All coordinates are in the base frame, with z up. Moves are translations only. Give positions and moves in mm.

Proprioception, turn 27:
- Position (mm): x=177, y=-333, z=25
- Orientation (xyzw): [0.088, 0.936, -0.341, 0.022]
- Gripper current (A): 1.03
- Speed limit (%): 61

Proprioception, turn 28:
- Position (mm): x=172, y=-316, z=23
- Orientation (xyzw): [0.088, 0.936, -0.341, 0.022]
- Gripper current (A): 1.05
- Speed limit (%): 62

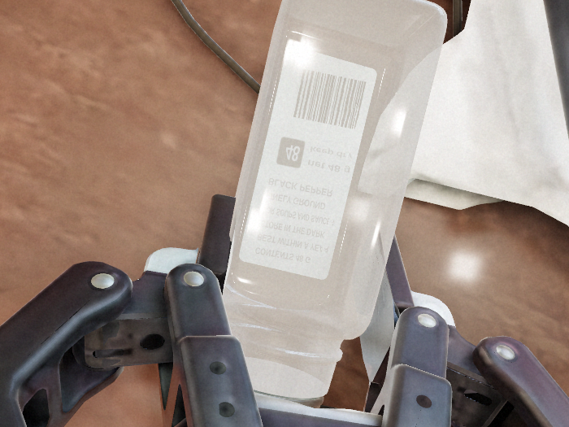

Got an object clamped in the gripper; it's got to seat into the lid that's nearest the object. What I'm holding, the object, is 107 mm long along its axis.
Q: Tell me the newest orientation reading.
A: [0.088, 0.936, -0.341, 0.022]
